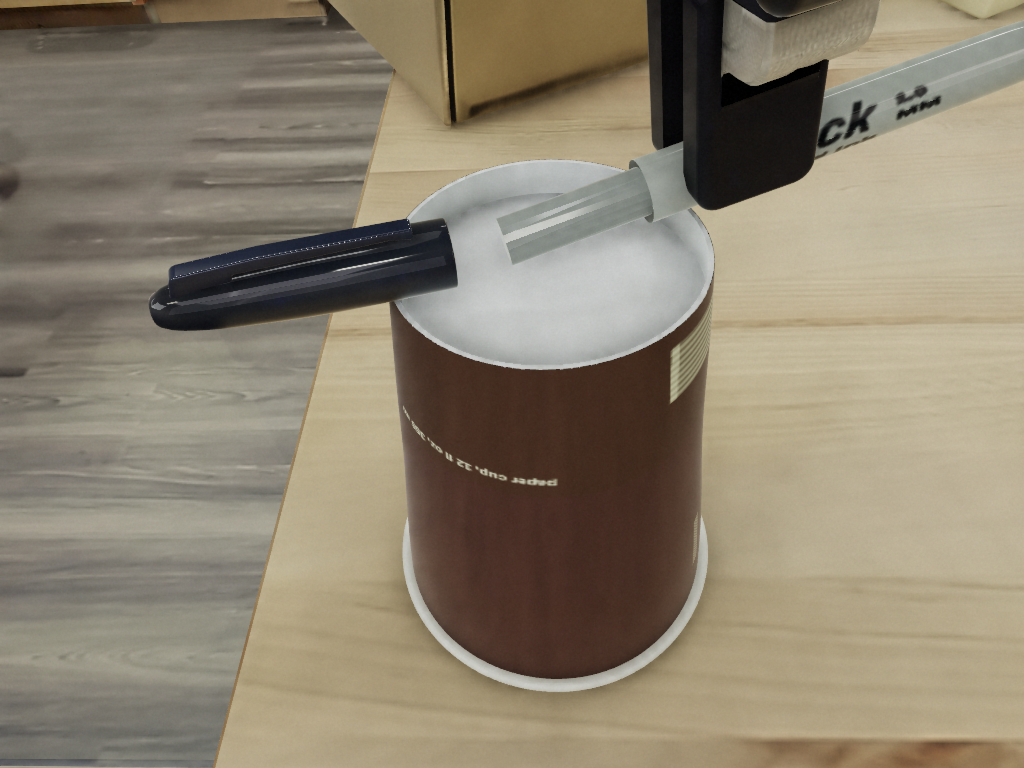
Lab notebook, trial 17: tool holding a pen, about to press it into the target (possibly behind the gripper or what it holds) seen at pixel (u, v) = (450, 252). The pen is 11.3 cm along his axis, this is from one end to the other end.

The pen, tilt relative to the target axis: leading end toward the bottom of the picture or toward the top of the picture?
down

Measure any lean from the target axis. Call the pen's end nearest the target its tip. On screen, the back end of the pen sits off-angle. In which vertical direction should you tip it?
Down

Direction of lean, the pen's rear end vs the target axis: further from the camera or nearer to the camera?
nearer

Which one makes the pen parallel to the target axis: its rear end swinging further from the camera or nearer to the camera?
further

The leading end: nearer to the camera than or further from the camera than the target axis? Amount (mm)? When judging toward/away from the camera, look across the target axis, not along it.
Can't tell exactly from this view: somewhere between 2 mm further and 12 mm further. A closer look or another angle would help.

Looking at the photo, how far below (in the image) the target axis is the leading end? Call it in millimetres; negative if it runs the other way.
0
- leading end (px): (504, 242)
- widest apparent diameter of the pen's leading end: 49 px
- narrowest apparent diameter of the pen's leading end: 3 px
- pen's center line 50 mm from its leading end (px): (761, 147)
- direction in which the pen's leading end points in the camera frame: [-0.94, 0.35, 0.00]
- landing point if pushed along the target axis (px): (449, 253)
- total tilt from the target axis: 10.5°
